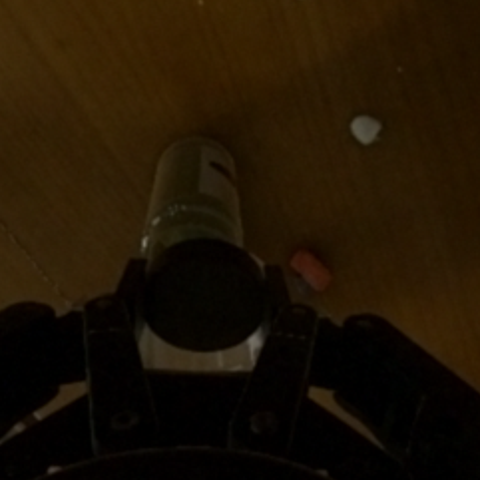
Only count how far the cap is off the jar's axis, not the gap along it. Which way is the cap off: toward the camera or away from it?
Toward the camera, 2.0 mm.

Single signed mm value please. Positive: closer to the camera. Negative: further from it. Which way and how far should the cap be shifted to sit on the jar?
-2.0

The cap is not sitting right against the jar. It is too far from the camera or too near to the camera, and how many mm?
Too near to the camera, by 2.0 mm.

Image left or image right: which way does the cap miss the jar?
Image right

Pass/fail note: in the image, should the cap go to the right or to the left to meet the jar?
To the left

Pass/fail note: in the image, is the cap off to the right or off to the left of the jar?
Off to the right
